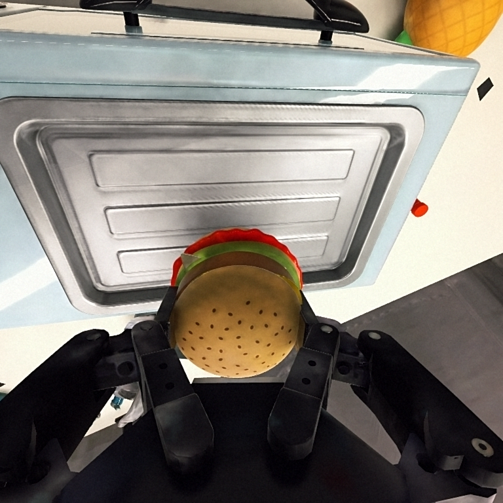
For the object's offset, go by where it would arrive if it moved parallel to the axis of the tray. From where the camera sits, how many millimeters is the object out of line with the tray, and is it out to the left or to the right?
7 mm, to the left

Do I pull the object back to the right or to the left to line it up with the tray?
right

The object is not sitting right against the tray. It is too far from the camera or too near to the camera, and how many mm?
Too far from the camera, by 19 mm.

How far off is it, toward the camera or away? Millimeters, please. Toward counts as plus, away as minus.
-19 mm

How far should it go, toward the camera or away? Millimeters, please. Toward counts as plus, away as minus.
+19 mm

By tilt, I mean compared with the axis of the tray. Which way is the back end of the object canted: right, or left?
It's canted left.

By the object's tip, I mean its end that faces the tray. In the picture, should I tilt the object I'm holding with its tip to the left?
Yes

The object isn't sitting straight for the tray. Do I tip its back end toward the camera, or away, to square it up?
Away
